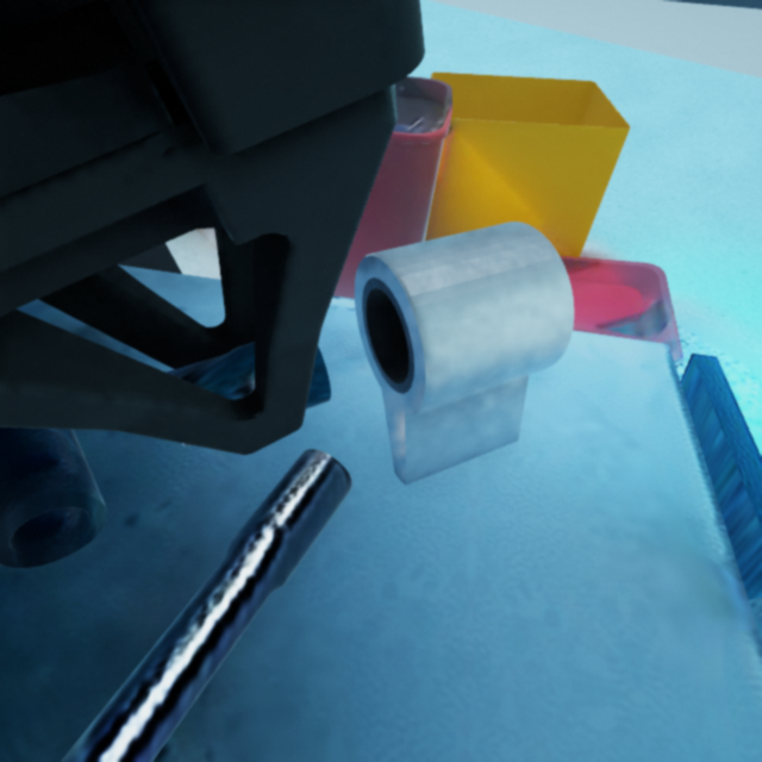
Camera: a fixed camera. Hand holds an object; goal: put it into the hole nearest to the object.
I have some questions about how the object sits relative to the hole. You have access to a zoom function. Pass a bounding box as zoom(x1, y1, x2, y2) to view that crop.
zoom(160, 210, 460, 510)
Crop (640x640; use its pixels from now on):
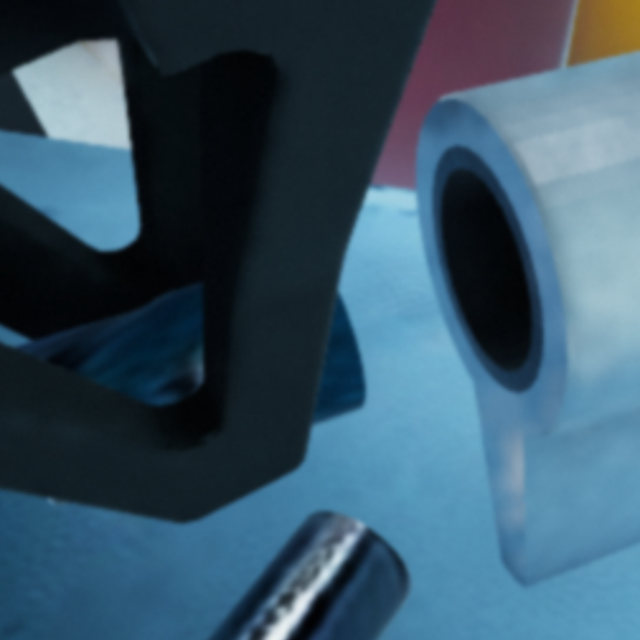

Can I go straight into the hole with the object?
Yes. It's lined up and straight, so guide it straight in.
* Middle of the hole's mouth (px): [483, 271]
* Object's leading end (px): [335, 329]
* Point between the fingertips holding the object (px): [213, 416]
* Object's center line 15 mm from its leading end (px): [200, 373]
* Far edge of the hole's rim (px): [451, 281]
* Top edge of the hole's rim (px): [454, 169]
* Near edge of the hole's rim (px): [522, 259]
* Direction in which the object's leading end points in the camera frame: [0.90, -0.31, 0.30]
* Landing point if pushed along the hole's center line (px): [482, 286]
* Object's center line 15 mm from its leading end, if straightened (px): [199, 369]
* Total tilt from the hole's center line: 2°
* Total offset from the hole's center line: 2.3 mm
